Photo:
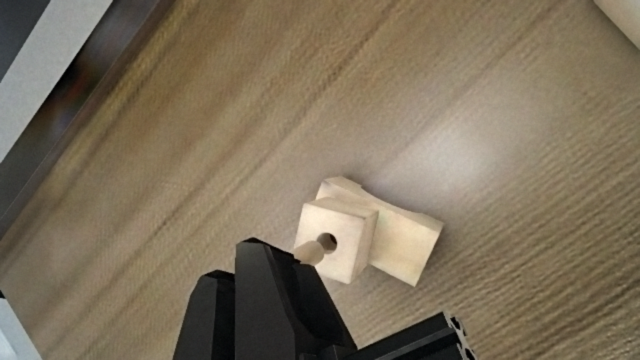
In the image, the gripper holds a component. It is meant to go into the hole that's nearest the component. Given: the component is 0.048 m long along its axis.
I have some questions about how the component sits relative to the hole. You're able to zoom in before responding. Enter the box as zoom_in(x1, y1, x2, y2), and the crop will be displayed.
zoom_in(270, 200, 370, 300)
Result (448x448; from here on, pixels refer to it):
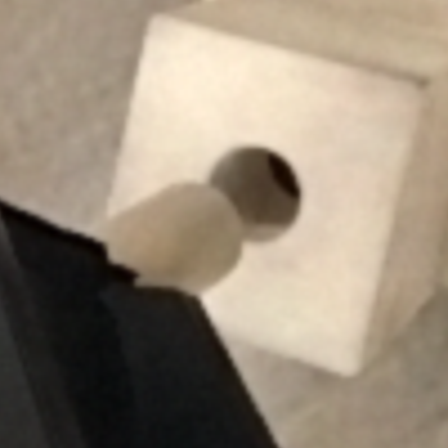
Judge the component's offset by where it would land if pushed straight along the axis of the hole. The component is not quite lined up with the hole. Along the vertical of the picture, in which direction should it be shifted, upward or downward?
Downward
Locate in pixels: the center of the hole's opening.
(253, 195)
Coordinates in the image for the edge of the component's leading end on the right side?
(246, 237)
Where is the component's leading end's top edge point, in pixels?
(195, 179)
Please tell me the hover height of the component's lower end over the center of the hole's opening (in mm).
21.7 mm
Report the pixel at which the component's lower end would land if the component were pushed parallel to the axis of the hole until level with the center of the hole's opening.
(276, 182)
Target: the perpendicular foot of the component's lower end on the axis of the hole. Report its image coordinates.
(169, 246)
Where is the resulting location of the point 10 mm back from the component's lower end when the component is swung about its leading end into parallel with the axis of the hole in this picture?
(151, 260)
